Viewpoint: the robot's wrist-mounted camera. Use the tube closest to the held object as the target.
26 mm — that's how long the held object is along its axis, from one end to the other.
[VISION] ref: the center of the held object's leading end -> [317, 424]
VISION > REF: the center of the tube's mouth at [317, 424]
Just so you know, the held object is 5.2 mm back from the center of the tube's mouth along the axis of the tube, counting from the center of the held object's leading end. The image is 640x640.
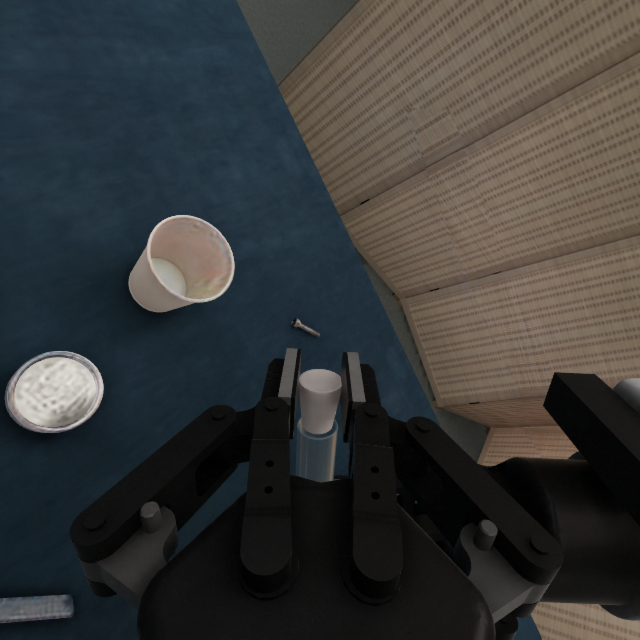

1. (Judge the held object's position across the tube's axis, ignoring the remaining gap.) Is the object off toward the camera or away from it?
toward
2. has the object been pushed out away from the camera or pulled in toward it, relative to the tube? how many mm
pulled in toward the camera, 6.6 mm
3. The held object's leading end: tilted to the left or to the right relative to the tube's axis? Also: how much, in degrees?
left, 1°
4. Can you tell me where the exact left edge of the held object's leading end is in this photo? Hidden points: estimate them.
[301, 423]
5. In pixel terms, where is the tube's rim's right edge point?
[335, 425]
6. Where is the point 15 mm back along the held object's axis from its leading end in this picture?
[319, 399]
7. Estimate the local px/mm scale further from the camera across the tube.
1.3
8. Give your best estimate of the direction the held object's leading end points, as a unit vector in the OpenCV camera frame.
[-0.07, 0.91, 0.41]
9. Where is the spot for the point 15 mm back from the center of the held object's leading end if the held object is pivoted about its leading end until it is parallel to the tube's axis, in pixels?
[318, 399]
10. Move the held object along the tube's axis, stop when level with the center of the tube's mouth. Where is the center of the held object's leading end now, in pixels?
[316, 433]
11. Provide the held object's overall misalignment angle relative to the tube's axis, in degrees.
2°
